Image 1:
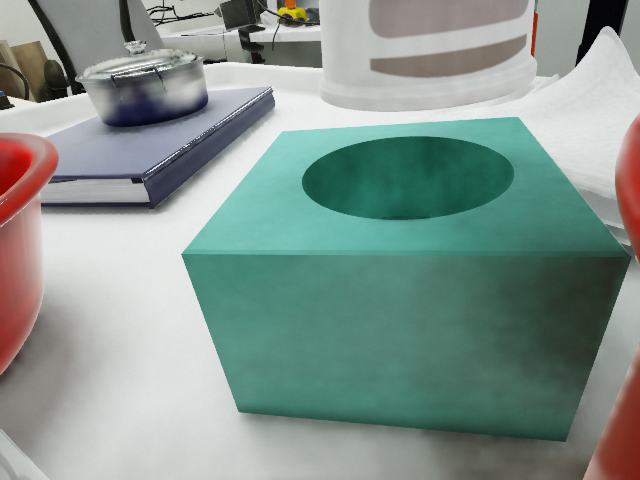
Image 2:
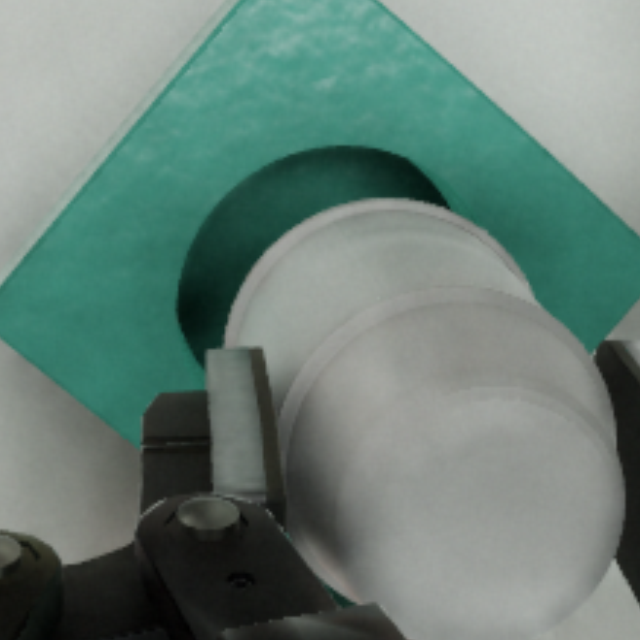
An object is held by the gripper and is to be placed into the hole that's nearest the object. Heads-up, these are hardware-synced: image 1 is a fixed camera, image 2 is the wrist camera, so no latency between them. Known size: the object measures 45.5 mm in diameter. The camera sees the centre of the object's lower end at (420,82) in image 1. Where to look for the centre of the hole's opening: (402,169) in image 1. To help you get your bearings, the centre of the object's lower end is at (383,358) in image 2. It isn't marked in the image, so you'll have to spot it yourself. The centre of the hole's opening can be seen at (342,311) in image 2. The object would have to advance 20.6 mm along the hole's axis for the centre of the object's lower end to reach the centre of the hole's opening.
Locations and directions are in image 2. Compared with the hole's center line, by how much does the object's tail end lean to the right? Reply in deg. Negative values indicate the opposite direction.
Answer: -1
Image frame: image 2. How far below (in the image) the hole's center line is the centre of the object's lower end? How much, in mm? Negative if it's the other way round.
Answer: 3
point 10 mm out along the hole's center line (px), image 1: (402,130)
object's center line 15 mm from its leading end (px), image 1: (420,5)
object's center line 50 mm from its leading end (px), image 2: (449,462)
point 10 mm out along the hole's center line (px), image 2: (351,324)
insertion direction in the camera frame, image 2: [0.03, -0.20, 0.98]
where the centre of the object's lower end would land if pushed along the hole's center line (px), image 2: (362,328)
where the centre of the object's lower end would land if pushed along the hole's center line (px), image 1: (419,168)
